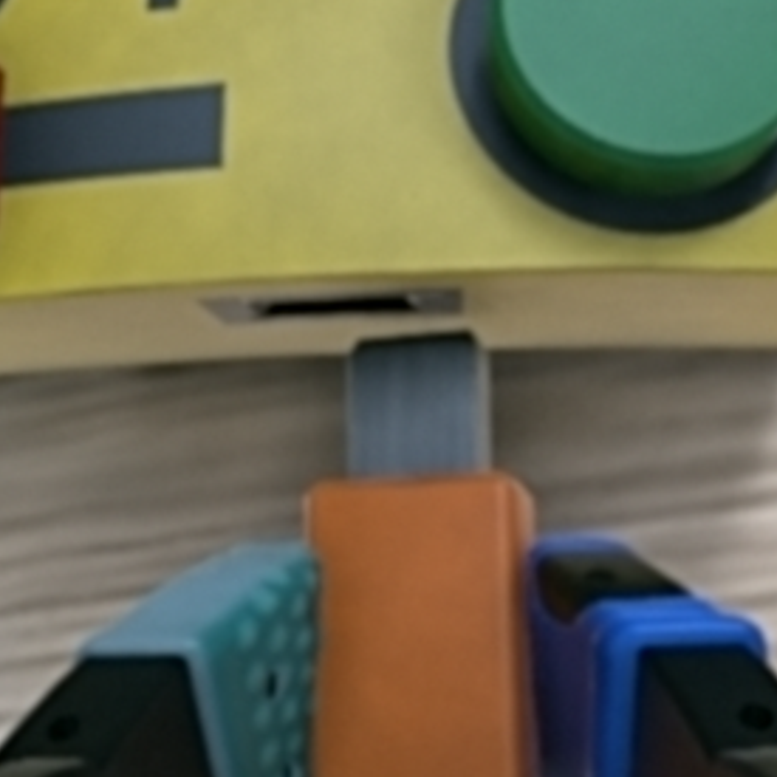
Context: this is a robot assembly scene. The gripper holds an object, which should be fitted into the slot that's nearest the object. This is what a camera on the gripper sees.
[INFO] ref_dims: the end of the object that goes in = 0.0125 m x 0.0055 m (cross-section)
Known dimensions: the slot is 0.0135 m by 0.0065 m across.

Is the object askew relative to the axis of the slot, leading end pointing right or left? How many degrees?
Right, 1 degree
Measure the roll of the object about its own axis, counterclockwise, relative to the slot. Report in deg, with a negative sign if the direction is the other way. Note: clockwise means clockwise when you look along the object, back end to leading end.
14
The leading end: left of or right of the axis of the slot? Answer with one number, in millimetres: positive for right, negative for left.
7.8
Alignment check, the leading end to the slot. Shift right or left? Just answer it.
Left
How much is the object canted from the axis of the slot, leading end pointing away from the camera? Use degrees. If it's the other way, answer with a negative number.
7
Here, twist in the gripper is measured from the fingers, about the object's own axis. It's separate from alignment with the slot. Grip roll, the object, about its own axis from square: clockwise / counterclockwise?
Counterclockwise
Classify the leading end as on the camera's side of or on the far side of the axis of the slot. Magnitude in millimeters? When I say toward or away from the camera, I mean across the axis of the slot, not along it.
Far side, 1.4 mm
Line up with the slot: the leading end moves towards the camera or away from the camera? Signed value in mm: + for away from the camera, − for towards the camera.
-1.4
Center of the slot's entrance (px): x=335, y=306
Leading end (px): x=418, y=337
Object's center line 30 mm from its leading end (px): x=422, y=654
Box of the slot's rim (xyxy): [251, 296, 415, 317]
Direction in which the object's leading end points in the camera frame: [-0.02, -1.00, 0.04]
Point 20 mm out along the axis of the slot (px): x=339, y=518
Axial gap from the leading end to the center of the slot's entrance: 3.0 mm
